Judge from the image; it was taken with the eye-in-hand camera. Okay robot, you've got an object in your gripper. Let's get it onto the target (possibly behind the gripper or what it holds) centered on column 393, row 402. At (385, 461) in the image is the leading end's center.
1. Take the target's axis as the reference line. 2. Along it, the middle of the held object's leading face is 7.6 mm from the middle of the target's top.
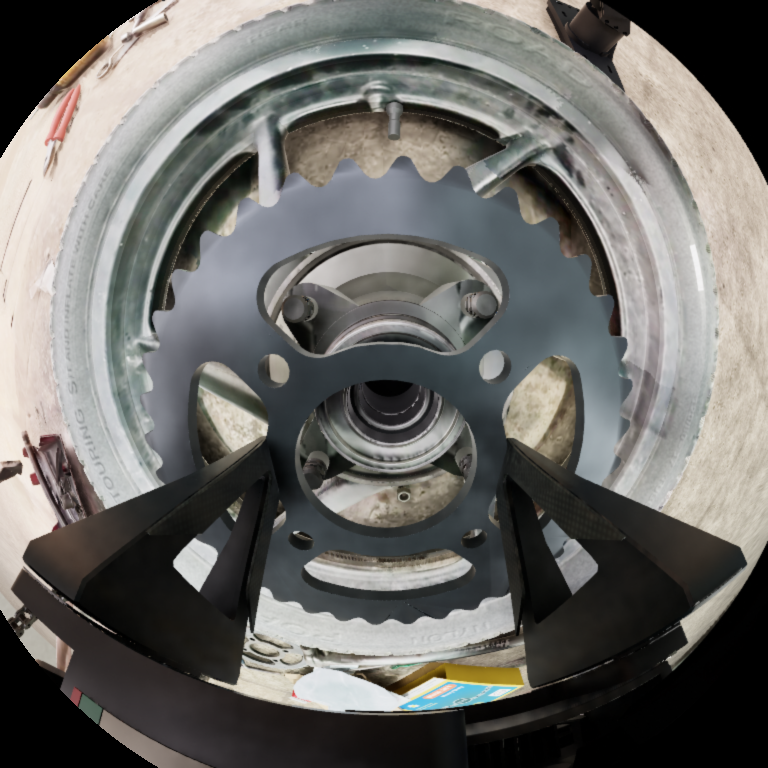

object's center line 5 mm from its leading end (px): (385, 468)
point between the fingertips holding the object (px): (386, 457)
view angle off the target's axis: 17°
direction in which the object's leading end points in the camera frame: [0.01, -0.25, 0.97]
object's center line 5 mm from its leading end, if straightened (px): (386, 468)
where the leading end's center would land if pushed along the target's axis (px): (385, 451)
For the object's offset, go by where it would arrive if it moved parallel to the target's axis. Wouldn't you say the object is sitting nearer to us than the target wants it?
No
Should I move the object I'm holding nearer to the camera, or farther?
I should move it nearer.
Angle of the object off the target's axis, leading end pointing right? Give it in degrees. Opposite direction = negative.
1
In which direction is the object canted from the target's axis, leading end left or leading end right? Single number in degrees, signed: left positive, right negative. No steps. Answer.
-1
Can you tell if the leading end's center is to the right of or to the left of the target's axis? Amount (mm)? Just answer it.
left, 4 mm
